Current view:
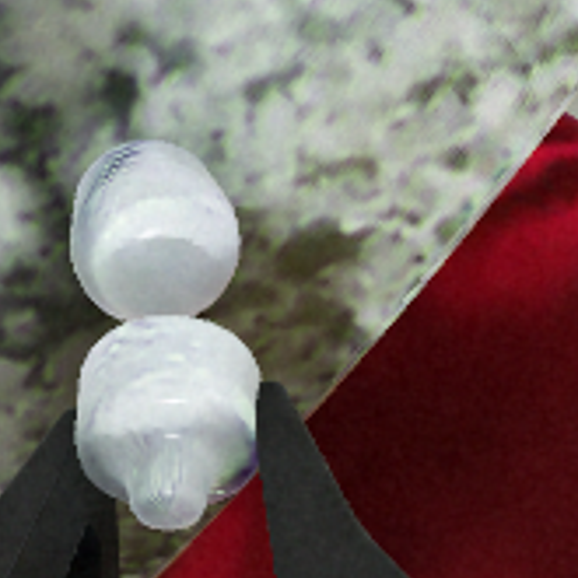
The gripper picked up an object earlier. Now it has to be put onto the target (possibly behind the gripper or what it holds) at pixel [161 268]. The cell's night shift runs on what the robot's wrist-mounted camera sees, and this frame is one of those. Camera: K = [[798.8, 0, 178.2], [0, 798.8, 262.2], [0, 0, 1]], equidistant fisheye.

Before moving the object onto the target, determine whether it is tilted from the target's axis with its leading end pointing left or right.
right

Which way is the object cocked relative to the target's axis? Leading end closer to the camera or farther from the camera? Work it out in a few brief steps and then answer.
Leading end at (170, 379)
20 mm back along its center line: (168, 506)
If it were straight, that would be at (192, 479)
The difference has a component of 24.5 px farther from the camera
At about 6.88 px/mm, that's 24.5 / 6.88 = 3.6 mm
Its back end leans asin(3.6 / 20) = 10° that way, so its leading end points closer to the camera
Final answer: closer

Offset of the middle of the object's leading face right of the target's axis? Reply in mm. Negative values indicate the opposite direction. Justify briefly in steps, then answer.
Leading end at (170, 379), target at (161, 268)
Gap along the axis ≈ 32.4 mm
Pushed straight on, it lands at (148, 273)
Its miss has a component of 14.0 px left
Scale that way ≈ 6.12 px/mm
Offset = 14.0 / 6.12 = 2.3 mm
Final answer: -2.3
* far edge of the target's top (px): (171, 313)
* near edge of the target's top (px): (150, 220)
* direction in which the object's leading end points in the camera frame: [0.01, -0.59, 0.81]
